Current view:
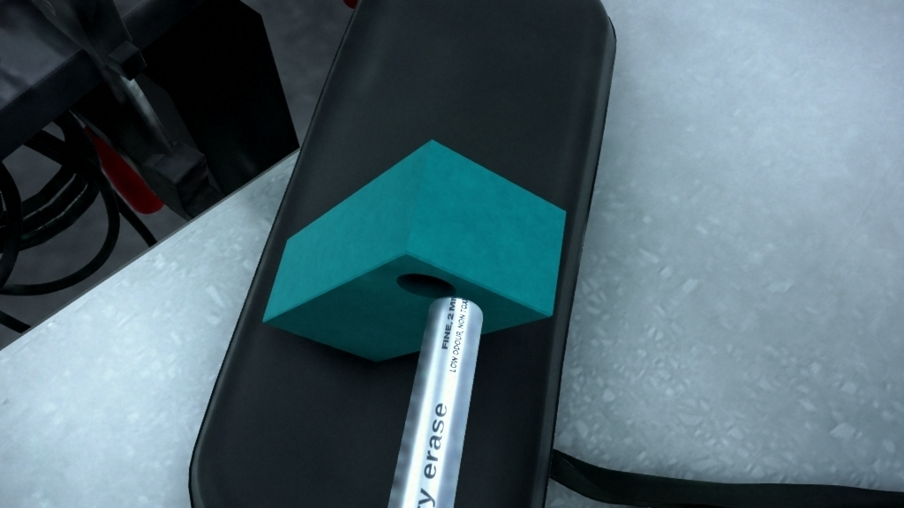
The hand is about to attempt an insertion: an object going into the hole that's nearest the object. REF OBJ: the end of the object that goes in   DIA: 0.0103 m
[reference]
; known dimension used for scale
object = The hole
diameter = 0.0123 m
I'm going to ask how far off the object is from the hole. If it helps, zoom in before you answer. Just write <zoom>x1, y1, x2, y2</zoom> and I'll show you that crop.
<zoom>270, 198, 580, 508</zoom>
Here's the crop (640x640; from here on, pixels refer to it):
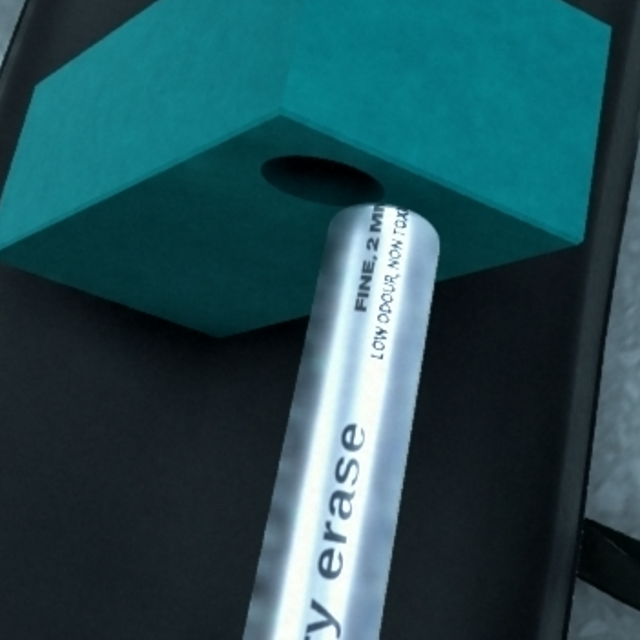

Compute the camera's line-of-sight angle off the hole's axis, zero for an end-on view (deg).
69 degrees

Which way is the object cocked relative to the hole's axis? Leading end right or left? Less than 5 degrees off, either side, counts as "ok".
ok

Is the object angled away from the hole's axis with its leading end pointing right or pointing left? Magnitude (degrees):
0 degrees

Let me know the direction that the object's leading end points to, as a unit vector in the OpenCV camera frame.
[0.16, -0.80, 0.57]

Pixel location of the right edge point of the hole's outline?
[384, 194]

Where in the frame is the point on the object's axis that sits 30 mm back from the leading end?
[327, 546]

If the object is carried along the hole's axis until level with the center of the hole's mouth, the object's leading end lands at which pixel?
[396, 172]

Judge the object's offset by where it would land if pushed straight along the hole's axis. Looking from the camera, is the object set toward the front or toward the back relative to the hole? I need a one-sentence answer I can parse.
It is set toward the front.

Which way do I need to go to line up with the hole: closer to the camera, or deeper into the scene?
Deeper into the scene.

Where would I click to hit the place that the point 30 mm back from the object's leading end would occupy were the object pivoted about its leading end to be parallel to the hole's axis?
[321, 562]

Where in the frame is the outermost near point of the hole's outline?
[325, 158]

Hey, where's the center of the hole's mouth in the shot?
[322, 182]

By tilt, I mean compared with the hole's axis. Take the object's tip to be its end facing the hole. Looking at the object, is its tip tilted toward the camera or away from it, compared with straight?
away

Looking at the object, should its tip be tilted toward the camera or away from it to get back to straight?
toward

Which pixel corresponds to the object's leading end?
[385, 229]

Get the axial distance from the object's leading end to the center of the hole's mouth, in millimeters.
6 mm

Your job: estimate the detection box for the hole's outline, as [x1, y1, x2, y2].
[260, 155, 384, 206]
